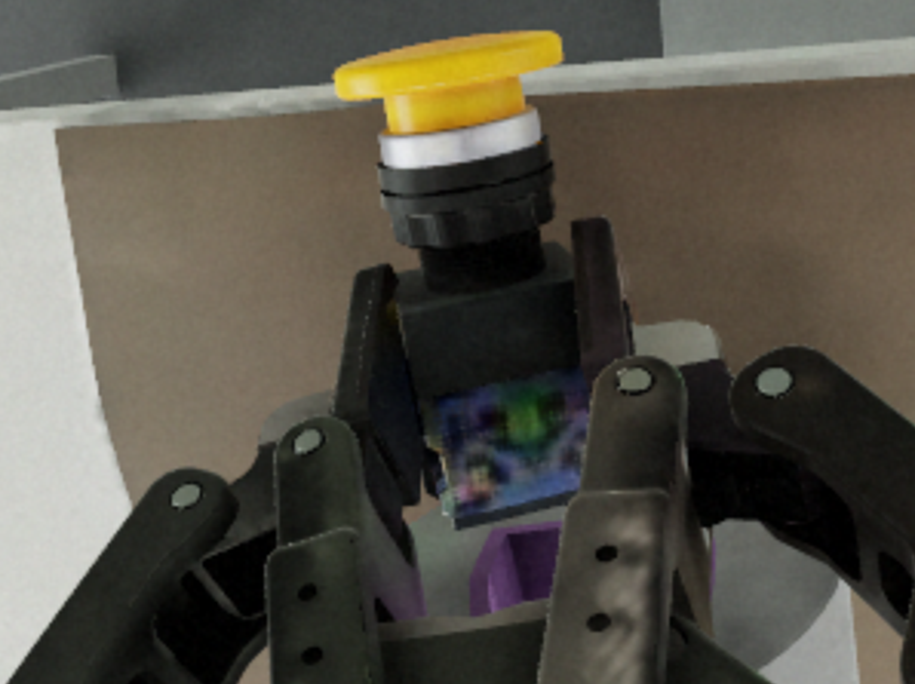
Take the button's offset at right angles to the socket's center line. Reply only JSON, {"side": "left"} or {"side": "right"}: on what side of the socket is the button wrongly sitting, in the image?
{"side": "left"}
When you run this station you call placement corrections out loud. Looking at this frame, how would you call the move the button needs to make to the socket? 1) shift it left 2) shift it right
2
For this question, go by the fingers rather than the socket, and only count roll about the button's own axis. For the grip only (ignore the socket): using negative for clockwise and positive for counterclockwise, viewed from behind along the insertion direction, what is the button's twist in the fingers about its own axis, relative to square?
17°
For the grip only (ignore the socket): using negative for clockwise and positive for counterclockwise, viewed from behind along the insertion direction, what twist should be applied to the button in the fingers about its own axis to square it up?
-17°
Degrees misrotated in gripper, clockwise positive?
-17°
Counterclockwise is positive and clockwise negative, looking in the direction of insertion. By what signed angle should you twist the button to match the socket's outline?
-16°
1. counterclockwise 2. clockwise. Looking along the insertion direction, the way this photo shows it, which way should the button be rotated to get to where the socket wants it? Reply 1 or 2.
2
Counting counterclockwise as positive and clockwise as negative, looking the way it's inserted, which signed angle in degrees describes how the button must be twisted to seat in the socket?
-16°
